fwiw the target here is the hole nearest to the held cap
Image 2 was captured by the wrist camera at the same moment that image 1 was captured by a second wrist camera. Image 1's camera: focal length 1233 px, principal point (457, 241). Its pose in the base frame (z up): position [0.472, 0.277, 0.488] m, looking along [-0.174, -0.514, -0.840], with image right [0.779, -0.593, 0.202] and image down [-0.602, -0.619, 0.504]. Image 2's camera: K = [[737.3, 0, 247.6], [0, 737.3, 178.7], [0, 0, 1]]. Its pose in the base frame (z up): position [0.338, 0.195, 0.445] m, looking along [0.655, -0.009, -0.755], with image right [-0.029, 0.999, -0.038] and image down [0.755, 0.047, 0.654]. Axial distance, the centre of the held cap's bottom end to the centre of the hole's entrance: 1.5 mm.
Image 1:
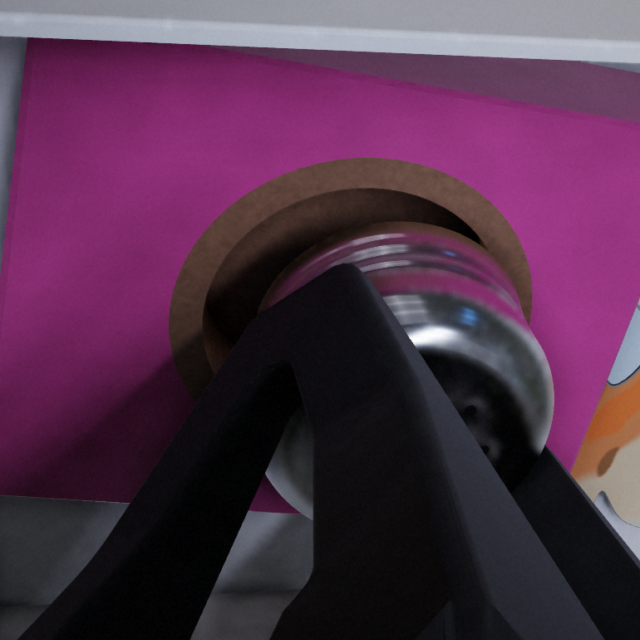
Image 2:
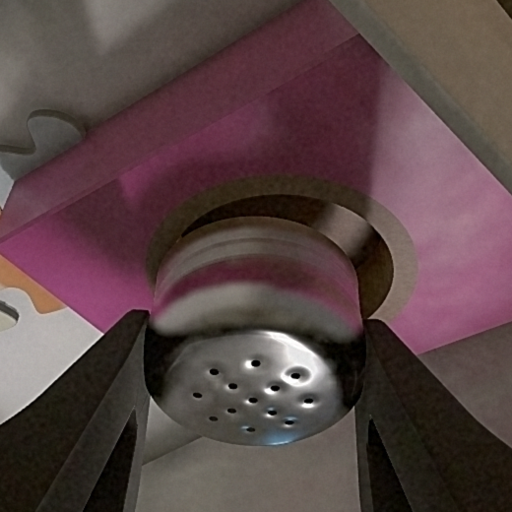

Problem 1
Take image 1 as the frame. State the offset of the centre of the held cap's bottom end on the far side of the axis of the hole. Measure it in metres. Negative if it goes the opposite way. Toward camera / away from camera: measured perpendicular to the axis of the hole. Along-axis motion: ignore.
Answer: 0.0025
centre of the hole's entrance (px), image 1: (355, 321)
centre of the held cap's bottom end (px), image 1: (389, 336)
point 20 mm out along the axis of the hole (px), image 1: (380, 423)
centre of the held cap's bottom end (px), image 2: (256, 290)
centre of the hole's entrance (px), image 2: (280, 277)
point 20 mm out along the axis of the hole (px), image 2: (280, 381)
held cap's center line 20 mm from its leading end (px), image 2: (253, 393)
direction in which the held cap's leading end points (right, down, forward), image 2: [0.03, -0.62, 0.78]
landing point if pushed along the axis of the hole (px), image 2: (257, 283)
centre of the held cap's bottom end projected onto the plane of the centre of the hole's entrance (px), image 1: (387, 329)

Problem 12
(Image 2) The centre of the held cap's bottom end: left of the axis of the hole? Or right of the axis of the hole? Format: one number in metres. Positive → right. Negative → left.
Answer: -0.0039

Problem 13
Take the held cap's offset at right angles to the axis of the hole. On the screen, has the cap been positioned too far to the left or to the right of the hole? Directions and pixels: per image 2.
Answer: It has been positioned too far to the left.
